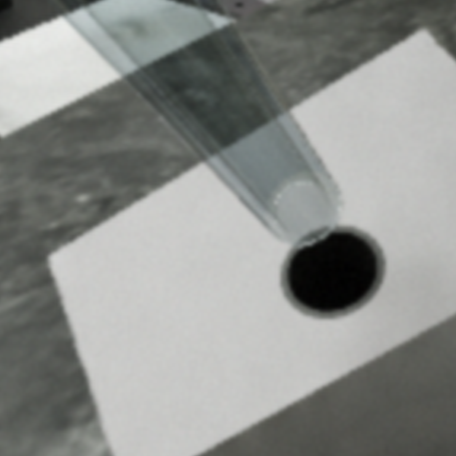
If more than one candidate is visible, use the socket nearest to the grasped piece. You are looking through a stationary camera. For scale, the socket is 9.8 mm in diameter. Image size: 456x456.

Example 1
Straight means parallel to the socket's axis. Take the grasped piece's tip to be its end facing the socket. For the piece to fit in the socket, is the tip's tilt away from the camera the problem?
Yes

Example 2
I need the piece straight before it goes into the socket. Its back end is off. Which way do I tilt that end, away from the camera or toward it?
Away from the camera.

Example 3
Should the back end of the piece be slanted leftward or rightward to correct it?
It should be slanted rightward.

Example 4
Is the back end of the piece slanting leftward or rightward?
It slants leftward.

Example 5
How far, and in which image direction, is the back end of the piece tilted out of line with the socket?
5.0° to the left
